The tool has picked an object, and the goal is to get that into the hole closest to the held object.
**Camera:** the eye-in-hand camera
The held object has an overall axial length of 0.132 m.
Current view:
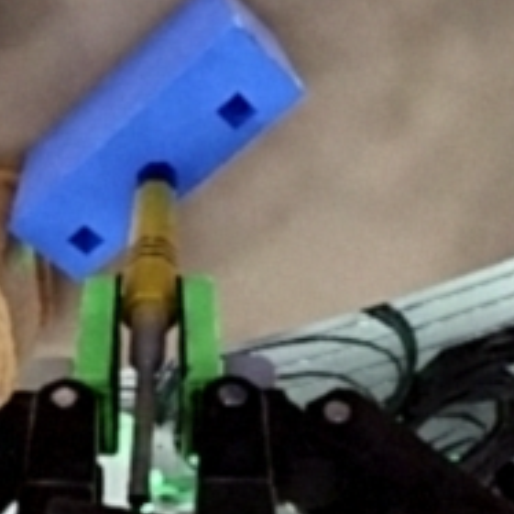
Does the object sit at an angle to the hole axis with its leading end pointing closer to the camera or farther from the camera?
farther

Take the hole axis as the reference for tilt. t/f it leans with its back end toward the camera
true

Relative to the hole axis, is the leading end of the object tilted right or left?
right

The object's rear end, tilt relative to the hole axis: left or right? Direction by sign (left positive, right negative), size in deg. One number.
3
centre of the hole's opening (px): (157, 179)
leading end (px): (156, 189)
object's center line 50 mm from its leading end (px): (152, 264)
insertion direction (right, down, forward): [-0.03, -0.45, 0.89]
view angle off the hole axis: 32 deg
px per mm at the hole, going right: 3.0
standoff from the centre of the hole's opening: 6 mm
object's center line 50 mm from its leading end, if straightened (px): (163, 289)
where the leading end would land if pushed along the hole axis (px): (156, 179)
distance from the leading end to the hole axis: 0 mm
